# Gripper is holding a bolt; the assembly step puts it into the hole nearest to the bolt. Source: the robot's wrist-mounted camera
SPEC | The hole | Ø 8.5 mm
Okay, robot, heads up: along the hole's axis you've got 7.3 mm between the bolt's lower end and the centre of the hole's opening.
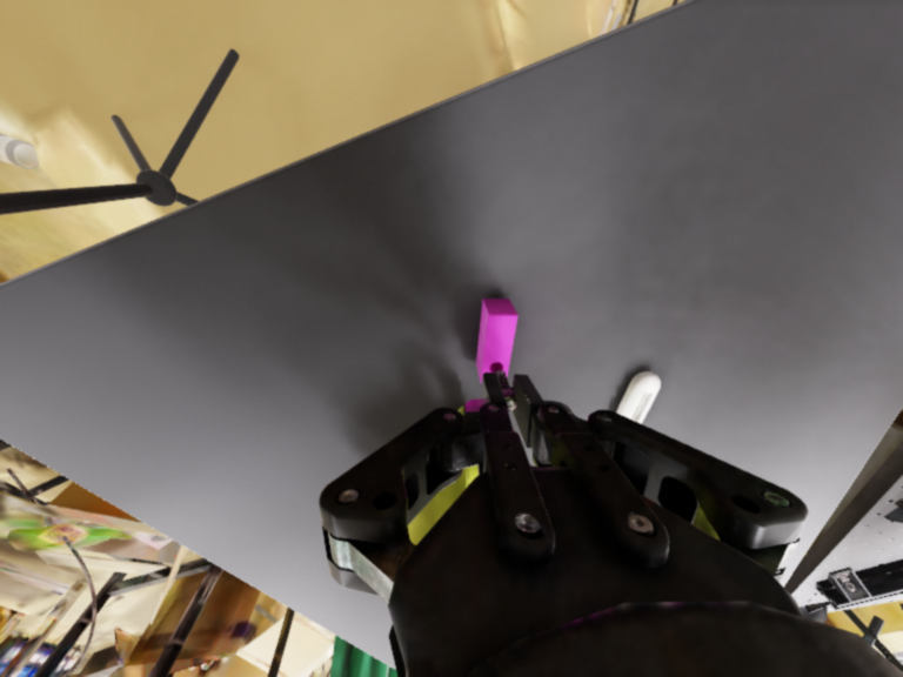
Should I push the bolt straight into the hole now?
Yes. It's lined up and straight, so slide it straight in.
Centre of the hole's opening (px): (496, 367)
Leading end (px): (499, 375)
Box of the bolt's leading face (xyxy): [492, 370, 505, 380]
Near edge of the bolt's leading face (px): (497, 370)
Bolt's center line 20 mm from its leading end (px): (505, 398)
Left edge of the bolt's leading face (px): (492, 376)
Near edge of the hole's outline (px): (494, 362)
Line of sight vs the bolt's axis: 40.8°
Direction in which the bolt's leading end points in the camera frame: [-0.04, -0.53, 0.85]
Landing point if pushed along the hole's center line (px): (496, 367)
